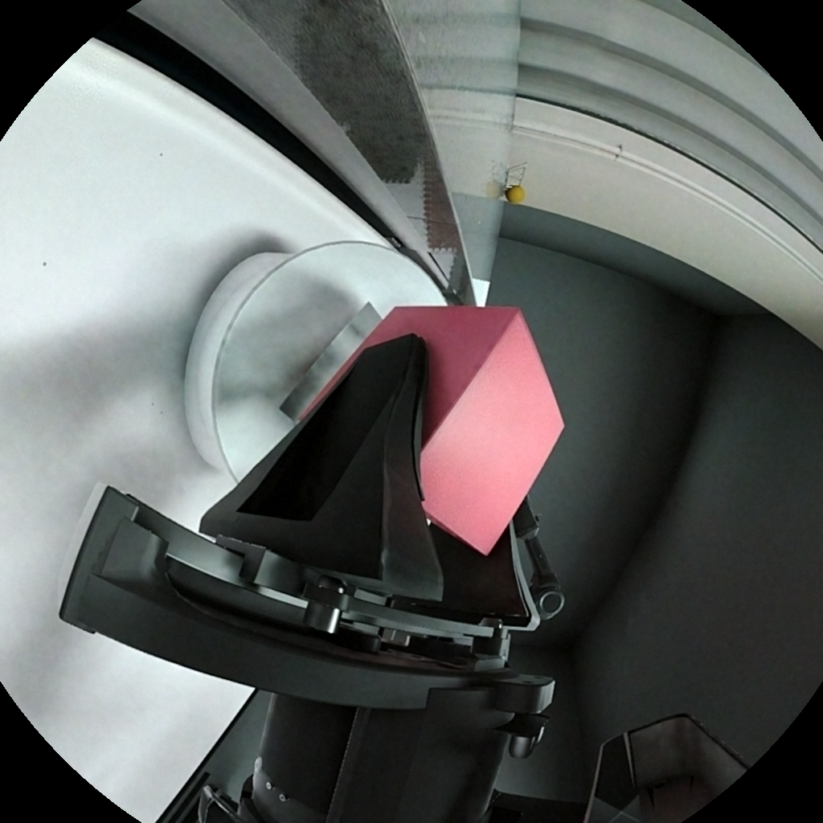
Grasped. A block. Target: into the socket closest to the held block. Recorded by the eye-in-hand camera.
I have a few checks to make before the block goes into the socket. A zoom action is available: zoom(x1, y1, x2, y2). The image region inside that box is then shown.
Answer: zoom(150, 190, 510, 550)
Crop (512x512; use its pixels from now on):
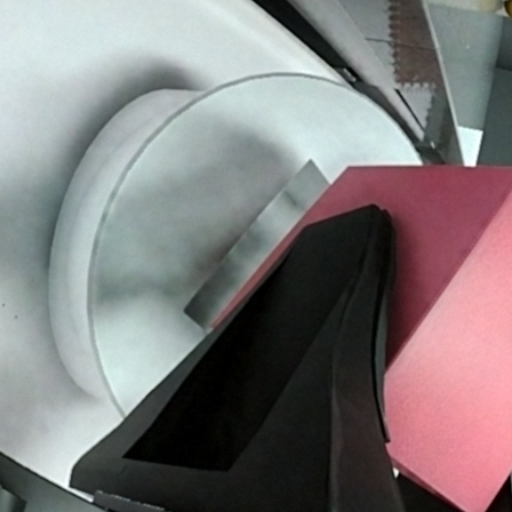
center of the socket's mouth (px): (306, 291)
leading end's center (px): (341, 306)
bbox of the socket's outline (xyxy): [182, 157, 398, 411]
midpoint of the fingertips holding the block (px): (429, 307)
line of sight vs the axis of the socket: 37 deg
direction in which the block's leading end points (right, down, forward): [-0.63, -0.22, 0.75]
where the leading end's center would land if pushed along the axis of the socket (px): (305, 294)
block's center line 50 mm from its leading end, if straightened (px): (480, 350)
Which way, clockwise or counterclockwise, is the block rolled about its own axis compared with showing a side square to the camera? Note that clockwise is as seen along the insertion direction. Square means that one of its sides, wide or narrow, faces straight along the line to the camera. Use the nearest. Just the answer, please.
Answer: clockwise
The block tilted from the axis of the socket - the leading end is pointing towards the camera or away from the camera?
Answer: away
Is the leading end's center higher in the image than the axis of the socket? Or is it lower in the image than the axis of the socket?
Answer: lower
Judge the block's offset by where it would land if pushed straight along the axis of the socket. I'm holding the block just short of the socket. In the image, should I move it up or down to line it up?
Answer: up
